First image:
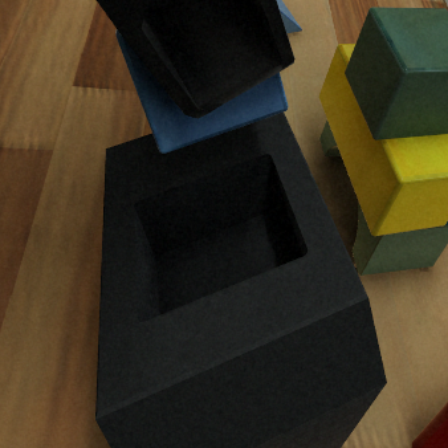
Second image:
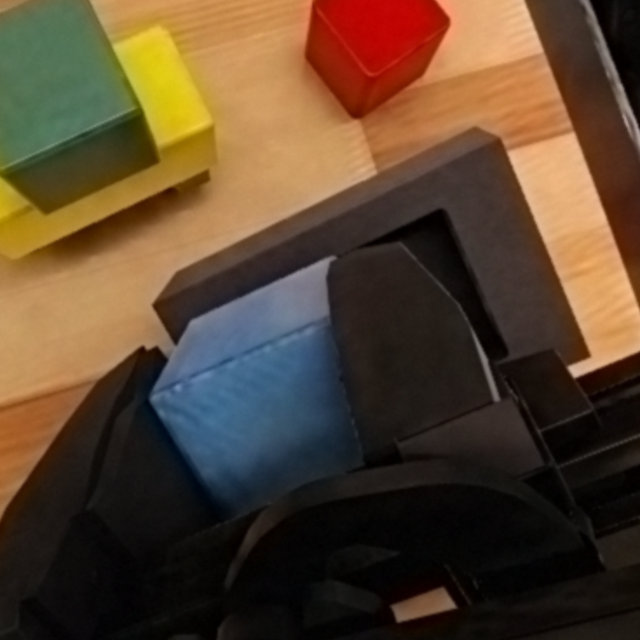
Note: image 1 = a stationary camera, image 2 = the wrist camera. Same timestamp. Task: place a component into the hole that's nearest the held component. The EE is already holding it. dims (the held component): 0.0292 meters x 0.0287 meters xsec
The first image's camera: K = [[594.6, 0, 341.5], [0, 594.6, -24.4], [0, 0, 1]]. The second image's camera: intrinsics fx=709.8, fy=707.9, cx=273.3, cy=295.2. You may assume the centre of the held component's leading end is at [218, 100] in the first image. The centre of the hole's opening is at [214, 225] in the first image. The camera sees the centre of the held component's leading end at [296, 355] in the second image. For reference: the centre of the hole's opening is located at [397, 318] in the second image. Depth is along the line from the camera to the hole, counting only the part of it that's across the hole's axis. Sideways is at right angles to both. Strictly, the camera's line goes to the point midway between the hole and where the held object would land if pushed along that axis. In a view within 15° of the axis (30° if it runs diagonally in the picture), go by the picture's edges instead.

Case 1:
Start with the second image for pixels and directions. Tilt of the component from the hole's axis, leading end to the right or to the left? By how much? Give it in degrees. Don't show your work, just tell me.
Right, 1°
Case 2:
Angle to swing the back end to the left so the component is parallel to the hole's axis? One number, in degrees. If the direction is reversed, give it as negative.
-1
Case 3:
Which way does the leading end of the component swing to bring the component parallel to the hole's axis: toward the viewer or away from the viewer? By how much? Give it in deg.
Away, 1°
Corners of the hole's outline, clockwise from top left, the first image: [133, 202], [270, 152], [309, 253], [137, 325]
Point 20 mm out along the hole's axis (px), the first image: [189, 154]
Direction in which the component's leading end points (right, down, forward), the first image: [0.18, 0.91, 0.38]
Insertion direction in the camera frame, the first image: [0.17, 0.90, 0.40]
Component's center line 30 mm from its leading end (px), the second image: [283, 443]
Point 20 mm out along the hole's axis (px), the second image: [407, 357]
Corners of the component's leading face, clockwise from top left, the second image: [188, 319], [336, 252], [404, 391], [260, 447]
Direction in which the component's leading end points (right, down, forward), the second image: [0.09, -0.33, 0.94]
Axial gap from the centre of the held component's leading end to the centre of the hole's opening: 19.2 mm
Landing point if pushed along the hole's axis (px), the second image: [301, 318]
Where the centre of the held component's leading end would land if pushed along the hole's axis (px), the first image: [237, 163]
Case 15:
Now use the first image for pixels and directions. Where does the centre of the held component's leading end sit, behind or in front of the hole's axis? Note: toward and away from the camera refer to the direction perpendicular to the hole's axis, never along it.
Behind
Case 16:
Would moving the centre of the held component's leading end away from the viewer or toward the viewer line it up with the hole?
Toward
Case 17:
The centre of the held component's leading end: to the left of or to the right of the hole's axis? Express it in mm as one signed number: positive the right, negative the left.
+9.3
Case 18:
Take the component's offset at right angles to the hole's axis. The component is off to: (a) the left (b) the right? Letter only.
b
